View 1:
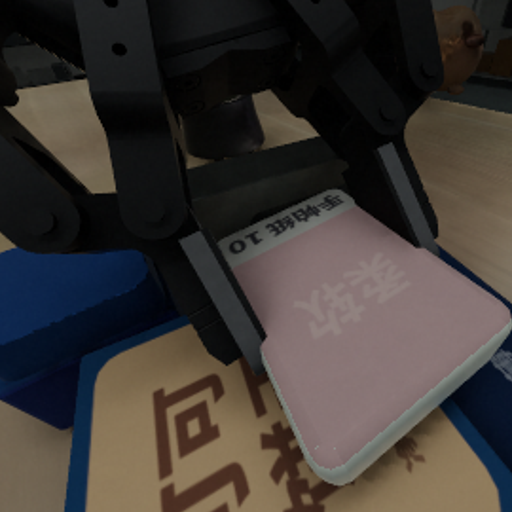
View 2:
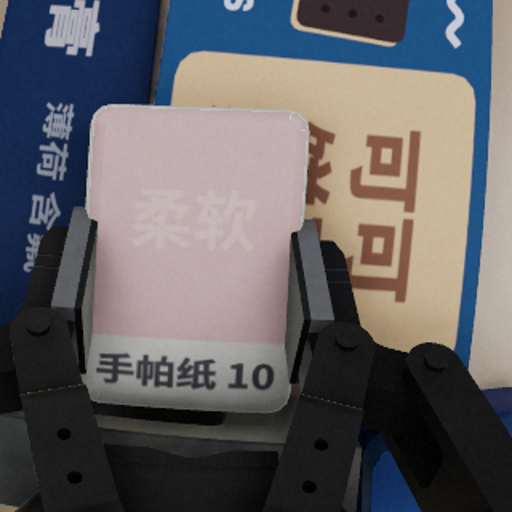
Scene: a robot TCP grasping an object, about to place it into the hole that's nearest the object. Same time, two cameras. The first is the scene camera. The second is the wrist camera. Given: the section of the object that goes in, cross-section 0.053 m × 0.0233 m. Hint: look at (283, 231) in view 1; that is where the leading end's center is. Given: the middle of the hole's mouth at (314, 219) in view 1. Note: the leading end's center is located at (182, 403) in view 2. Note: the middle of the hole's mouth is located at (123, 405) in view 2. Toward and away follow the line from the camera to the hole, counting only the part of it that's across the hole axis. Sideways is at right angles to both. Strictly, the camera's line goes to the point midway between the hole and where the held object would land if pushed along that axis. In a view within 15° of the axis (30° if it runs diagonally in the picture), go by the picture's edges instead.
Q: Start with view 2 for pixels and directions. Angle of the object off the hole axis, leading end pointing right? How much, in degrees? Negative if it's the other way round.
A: 0
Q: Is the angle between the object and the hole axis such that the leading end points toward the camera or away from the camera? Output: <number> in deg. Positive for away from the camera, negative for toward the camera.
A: -1
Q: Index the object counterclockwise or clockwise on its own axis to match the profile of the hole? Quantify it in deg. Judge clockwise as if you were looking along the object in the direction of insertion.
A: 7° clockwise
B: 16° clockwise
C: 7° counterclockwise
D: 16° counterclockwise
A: A
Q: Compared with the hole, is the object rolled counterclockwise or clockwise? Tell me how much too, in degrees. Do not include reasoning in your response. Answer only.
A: 7° counterclockwise
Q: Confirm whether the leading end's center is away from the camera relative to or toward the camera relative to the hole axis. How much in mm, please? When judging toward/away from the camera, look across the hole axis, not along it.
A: 4.5 mm toward
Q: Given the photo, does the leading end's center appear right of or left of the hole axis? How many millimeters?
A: 15.1 mm right
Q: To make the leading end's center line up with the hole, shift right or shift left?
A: left
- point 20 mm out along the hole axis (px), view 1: (340, 245)
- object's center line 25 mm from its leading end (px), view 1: (314, 271)
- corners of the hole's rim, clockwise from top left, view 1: (247, 216), (367, 176), (363, 222), (259, 264)
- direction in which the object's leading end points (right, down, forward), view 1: [-0.50, -0.58, 0.64]
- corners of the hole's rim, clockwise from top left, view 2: (10, 402), (39, 385), (229, 404), (224, 426)
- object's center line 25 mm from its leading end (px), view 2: (188, 308)
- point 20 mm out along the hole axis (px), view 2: (127, 332)
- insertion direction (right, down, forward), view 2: [-0.06, 0.98, -0.18]
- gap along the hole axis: 2.8 mm
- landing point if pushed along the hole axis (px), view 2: (181, 413)
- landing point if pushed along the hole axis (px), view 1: (280, 227)
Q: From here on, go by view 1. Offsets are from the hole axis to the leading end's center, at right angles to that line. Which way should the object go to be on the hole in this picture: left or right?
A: right
